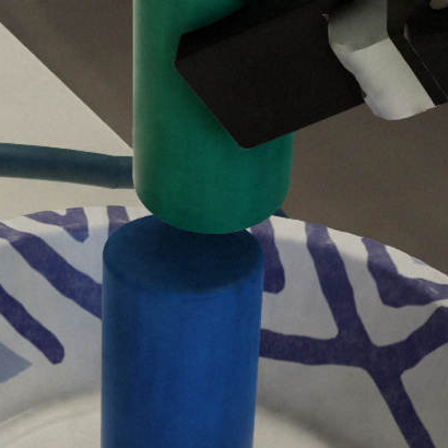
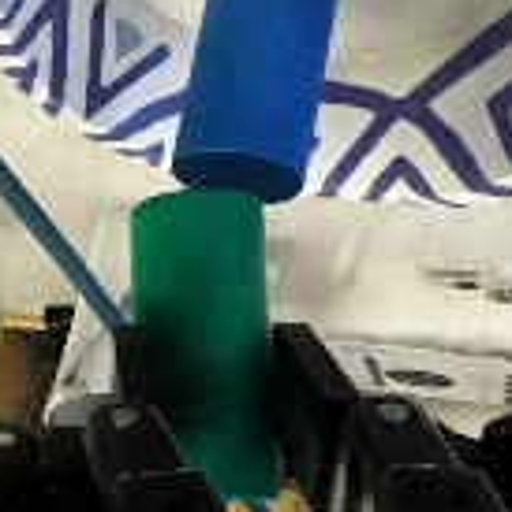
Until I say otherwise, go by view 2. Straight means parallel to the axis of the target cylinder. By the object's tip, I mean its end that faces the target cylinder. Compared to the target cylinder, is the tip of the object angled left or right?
Left.

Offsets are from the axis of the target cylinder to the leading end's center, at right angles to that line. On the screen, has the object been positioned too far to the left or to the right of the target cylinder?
It has been positioned too far to the left.

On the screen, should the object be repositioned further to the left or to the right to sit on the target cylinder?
It should be repositioned further to the right.

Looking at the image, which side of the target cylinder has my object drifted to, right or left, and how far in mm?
Left, 7.2 mm

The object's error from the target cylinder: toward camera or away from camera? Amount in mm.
Toward camera, 4.6 mm.
